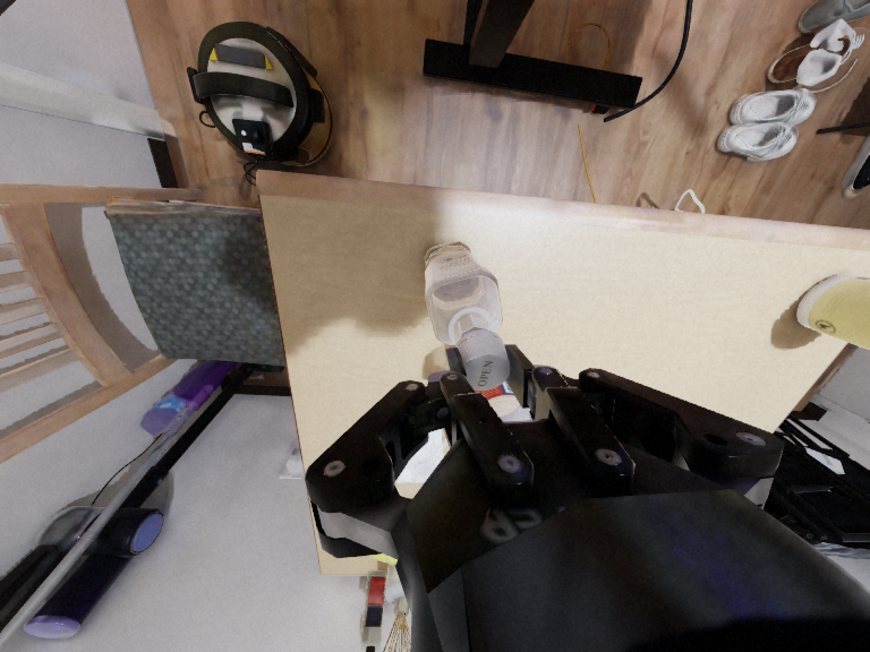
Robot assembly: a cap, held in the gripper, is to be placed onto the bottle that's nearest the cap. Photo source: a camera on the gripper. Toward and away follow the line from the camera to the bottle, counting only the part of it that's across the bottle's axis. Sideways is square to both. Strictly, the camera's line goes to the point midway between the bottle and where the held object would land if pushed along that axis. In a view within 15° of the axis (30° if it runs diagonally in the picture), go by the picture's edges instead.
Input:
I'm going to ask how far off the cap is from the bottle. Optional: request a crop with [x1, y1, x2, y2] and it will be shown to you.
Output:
[420, 280, 540, 400]
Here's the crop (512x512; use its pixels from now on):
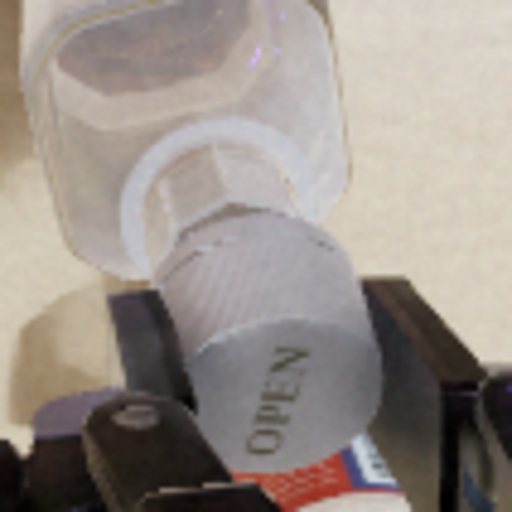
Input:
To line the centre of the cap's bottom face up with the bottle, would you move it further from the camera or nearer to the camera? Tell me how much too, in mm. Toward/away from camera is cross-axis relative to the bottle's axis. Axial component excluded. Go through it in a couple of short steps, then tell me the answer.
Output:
Leading end at (249,298), bottle at (239,270)
Gap along the axis ≈ 4.0 mm
Pushed straight on, it lands at (245,284)
Its miss has a component of 15.5 px further from the camera
Scale that way ≈ 5.73 px/mm
Offset = 15.5 / 5.73 = 2.7 mm
=> nearer, 2.7 mm
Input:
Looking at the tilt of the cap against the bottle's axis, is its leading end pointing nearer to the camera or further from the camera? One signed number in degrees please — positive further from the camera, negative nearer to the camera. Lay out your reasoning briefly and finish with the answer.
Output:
If it were straight, the cap would be seen about 32° from end-on
It's seen about 42° from end-on
Its rear end leans 42 - 32 = 10° further from the camera, so its leading end points nearer to the camera
=> -10
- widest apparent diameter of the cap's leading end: 213 px
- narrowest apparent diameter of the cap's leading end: 155 px
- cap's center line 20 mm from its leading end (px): (276,395)
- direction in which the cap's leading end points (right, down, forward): [-0.05, -0.59, 0.81]
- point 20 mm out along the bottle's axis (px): (265,342)
